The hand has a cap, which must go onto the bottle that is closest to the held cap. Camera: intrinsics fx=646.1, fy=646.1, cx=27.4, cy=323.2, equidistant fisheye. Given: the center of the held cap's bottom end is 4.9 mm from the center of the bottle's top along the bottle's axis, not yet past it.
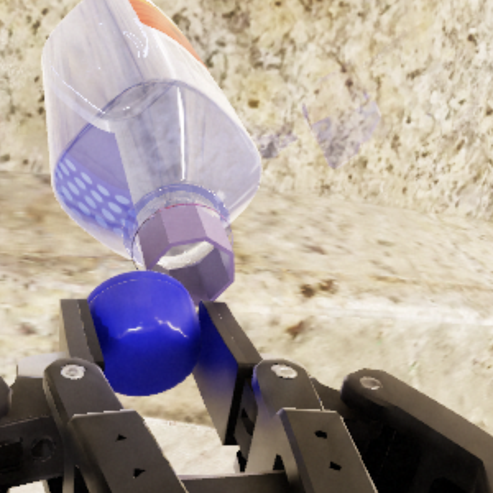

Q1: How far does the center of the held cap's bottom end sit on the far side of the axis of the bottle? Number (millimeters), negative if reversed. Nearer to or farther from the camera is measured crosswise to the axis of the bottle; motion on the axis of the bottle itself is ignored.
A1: 3.6
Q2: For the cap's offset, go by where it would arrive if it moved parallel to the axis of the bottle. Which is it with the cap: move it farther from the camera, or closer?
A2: Move it closer to the camera, 3.6 mm.
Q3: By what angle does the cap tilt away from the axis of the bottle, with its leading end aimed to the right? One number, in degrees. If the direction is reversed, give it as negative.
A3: 0
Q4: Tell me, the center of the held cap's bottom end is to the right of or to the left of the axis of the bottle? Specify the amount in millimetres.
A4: left, 17.3 mm
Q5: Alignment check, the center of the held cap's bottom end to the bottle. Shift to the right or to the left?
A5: right
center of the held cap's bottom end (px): [136, 311]
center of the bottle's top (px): [191, 275]
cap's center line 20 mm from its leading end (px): [146, 364]
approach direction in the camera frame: [-0.01, -0.69, 0.72]
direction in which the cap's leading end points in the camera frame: [-0.01, -0.69, 0.72]
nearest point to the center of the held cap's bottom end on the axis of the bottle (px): [194, 286]
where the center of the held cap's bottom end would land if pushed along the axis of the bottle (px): [133, 299]
